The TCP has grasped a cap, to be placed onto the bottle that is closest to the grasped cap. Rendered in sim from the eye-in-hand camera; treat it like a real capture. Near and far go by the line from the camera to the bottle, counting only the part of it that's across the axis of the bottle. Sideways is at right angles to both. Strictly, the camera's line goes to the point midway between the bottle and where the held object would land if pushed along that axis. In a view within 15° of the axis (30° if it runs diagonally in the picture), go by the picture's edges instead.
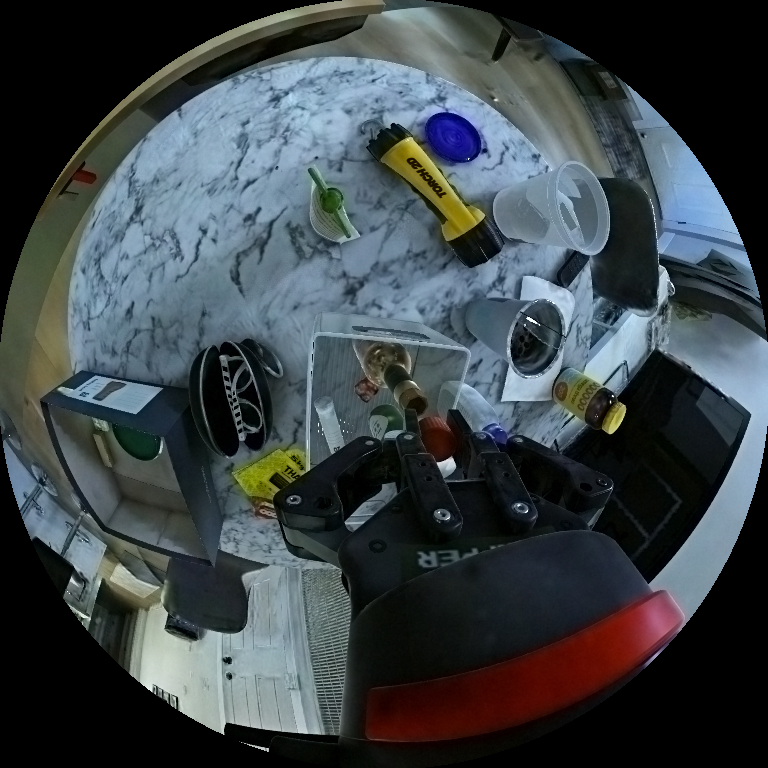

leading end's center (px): (431, 433)
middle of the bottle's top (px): (416, 406)
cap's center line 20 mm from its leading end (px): (437, 447)
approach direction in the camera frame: [-0.23, -0.42, 0.88]
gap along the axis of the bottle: 32 mm
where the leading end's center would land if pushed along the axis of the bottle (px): (414, 407)
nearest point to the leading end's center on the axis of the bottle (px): (433, 431)
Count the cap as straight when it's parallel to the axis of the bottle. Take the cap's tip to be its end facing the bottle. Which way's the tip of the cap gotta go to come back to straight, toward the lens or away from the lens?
Toward
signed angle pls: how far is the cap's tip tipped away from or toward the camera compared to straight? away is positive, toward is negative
+16°
